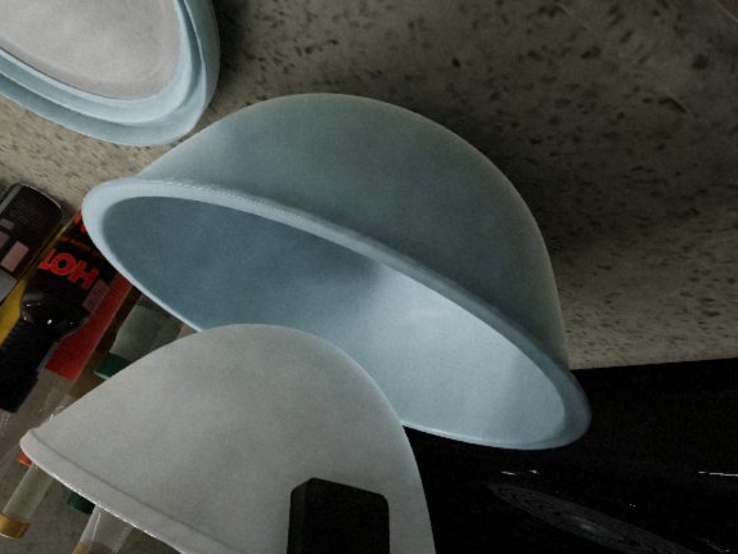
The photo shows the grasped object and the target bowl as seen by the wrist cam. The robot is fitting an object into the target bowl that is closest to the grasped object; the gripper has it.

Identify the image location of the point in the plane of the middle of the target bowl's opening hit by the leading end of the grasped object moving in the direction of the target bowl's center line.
(321, 331)
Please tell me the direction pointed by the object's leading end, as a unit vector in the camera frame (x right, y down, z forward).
[0.39, -0.83, 0.40]
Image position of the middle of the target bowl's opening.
(315, 340)
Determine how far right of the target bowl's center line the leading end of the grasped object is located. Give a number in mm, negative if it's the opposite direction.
0.4
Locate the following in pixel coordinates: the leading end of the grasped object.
(314, 346)
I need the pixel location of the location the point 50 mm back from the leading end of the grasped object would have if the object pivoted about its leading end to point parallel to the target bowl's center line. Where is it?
(249, 494)
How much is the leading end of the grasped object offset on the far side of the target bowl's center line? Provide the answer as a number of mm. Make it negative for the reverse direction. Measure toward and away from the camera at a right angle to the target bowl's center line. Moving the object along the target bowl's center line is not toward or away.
-14.7
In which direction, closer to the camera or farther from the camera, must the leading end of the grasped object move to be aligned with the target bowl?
Farther
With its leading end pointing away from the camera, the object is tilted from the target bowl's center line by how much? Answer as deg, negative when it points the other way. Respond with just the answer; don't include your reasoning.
0
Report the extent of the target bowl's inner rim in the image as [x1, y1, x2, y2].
[102, 197, 562, 437]
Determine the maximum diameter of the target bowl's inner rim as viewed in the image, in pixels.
497 px
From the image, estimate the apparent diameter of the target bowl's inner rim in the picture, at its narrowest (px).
140 px
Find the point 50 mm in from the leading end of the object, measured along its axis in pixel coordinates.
(248, 494)
